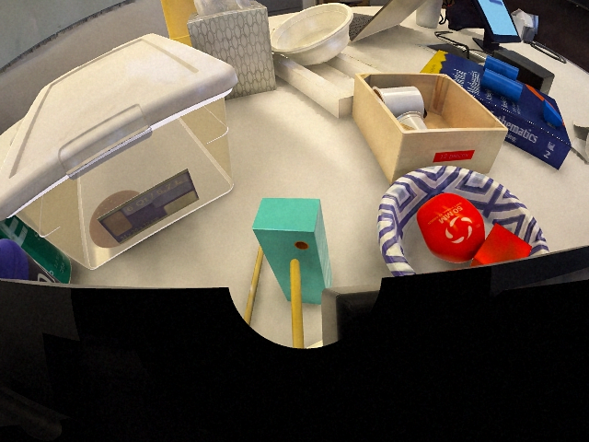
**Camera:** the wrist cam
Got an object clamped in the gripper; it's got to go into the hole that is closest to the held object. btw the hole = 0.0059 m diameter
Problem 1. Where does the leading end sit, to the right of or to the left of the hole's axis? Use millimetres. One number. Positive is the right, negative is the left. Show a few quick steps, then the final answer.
Leading end at (294, 260), hole at (301, 245)
Gap along the axis ≈ 6.5 mm
Pushed straight in, it lands at (297, 249)
Its miss has a component of 3.4 px to the left
Scale that way ≈ 2.03 px/mm
Offset = 3.4 / 2.03 = 1.7 mm
Answer: -1.7

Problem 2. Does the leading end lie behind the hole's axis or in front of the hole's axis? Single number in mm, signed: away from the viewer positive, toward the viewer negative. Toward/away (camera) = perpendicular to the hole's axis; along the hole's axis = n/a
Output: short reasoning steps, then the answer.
Leading end at (294, 260), hole at (301, 245)
Gap along the axis ≈ 6.5 mm
Pushed straight in, it lands at (297, 249)
Its miss has a component of 5.0 px away from the viewer
Scale that way ≈ 1.08 px/mm
Offset = 5.0 / 1.08 = 4.6 mm
Answer: 4.6
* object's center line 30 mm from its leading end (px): (297, 319)
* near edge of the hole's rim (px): (302, 242)
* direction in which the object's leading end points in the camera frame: [-0.03, -0.78, 0.62]
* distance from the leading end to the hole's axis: 4.9 mm
